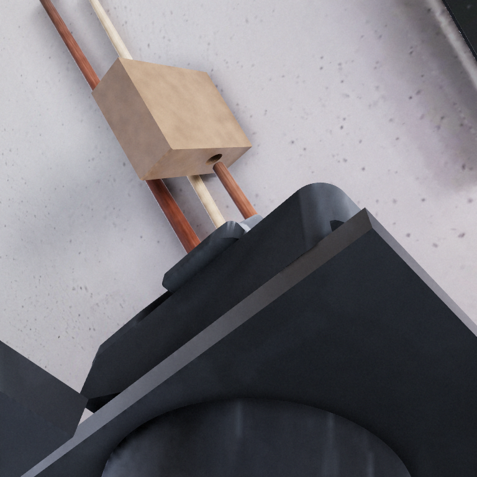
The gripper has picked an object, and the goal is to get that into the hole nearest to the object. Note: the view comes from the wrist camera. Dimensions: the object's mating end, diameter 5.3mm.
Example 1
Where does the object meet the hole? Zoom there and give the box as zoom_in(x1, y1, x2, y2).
zoom_in(180, 130, 280, 230)
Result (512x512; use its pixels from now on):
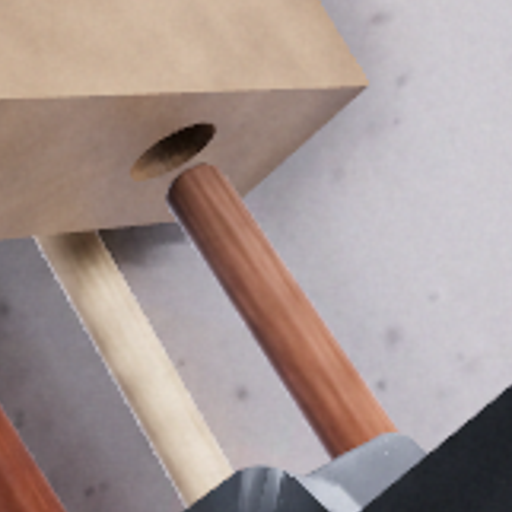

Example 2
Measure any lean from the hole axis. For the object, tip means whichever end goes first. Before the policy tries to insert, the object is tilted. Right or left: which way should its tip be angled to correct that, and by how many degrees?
Right, 2 degrees
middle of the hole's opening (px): [172, 151]
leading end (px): [188, 178]
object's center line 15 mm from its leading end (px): [293, 339]
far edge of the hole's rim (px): [180, 165]
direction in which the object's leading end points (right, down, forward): [-0.52, -0.81, 0.26]
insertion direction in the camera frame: [-0.50, -0.85, 0.17]
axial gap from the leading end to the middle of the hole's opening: 2.5 mm
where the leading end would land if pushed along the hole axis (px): [172, 151]
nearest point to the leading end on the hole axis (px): [189, 179]
